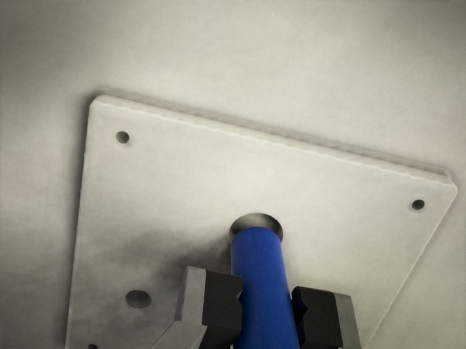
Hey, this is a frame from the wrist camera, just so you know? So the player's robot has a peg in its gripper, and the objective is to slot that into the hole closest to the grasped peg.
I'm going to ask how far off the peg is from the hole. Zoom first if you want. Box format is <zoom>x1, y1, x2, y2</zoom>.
<zoom>130, 119, 360, 349</zoom>
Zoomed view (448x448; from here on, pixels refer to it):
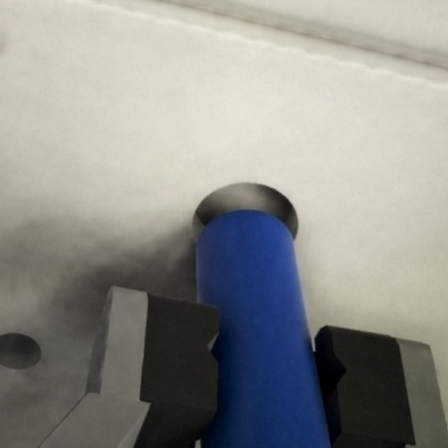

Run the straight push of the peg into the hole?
Not yet. Shift the peg 3.0 mm toward the camera. Then push it straight in.

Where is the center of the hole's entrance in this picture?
(244, 226)

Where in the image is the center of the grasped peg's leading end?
(244, 247)

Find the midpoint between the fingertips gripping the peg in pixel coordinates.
(256, 330)

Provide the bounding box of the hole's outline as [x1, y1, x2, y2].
[192, 183, 297, 266]

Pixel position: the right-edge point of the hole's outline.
(297, 223)

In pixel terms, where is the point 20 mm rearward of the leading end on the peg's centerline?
(253, 334)

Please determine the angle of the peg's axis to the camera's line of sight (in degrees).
39

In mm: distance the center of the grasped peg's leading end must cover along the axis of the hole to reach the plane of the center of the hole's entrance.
1.6 mm

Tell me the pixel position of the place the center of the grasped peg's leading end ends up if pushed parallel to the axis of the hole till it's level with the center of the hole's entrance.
(244, 241)

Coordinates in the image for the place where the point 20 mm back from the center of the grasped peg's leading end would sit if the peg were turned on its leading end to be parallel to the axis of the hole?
(249, 335)
